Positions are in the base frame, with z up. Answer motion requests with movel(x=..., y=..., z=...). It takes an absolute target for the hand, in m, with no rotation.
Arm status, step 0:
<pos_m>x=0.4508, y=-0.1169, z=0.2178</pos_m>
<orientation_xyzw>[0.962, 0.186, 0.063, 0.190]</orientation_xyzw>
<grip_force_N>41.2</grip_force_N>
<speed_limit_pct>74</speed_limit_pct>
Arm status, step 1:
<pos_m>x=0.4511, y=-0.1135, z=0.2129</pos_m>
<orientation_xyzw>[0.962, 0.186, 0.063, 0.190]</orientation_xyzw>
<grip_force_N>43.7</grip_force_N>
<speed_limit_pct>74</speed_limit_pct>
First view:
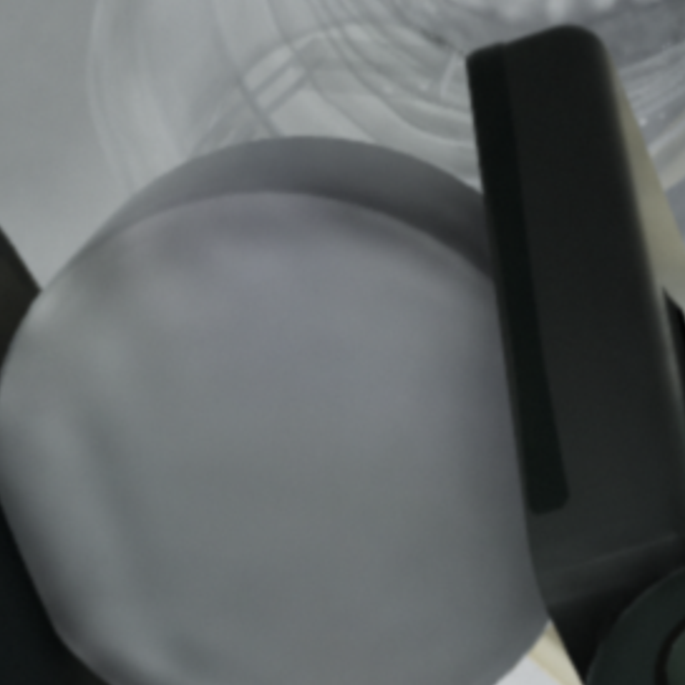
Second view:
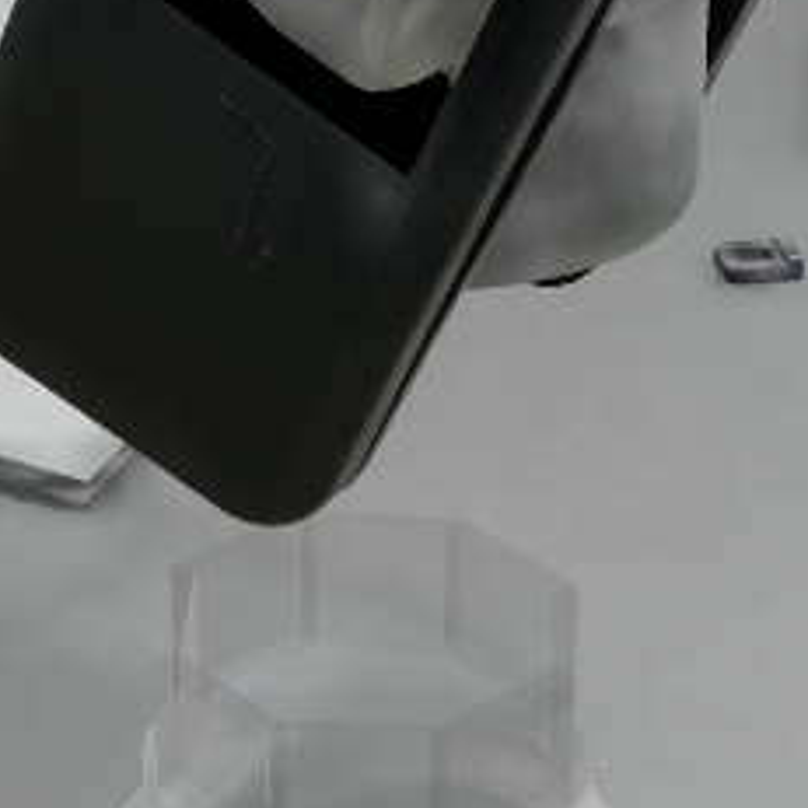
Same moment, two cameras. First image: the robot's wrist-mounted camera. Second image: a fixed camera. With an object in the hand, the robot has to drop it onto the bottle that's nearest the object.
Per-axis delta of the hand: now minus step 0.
x=0.0003, y=0.0034, z=-0.0049

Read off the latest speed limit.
74%

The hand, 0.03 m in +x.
movel(x=0.4811, y=-0.1135, z=0.2129)
